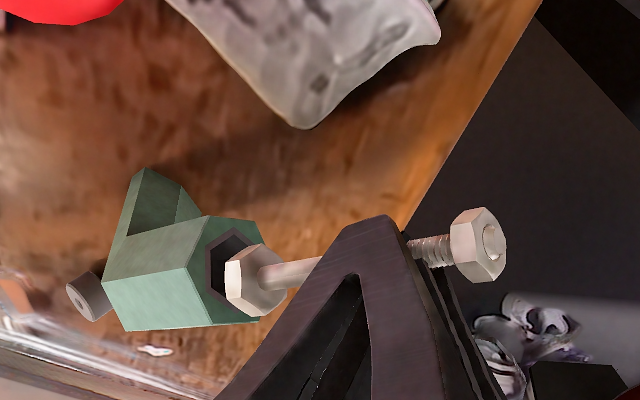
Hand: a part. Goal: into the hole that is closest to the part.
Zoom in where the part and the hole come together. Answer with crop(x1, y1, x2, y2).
crop(160, 20, 540, 400)
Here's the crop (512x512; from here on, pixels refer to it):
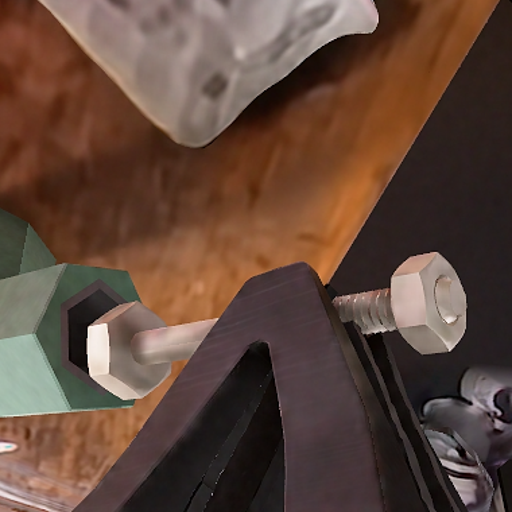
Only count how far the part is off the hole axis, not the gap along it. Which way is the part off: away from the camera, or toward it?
toward
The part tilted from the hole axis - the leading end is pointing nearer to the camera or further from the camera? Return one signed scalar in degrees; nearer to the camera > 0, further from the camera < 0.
-1
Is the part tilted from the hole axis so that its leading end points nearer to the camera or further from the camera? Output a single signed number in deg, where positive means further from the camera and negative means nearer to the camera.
1
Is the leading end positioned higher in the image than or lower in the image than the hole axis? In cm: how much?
lower, 0.34 cm
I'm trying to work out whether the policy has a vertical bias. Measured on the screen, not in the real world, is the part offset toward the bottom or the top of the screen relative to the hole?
Bottom
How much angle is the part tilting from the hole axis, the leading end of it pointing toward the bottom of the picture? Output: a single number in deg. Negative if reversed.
1
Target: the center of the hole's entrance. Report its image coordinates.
[101, 336]
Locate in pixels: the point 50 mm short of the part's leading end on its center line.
[354, 314]
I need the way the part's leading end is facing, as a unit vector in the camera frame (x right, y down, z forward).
[-0.74, 0.19, 0.65]
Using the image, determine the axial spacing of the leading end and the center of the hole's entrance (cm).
0.89 cm
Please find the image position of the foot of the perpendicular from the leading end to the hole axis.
[133, 330]
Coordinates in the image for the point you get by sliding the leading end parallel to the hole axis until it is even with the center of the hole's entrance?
[86, 356]
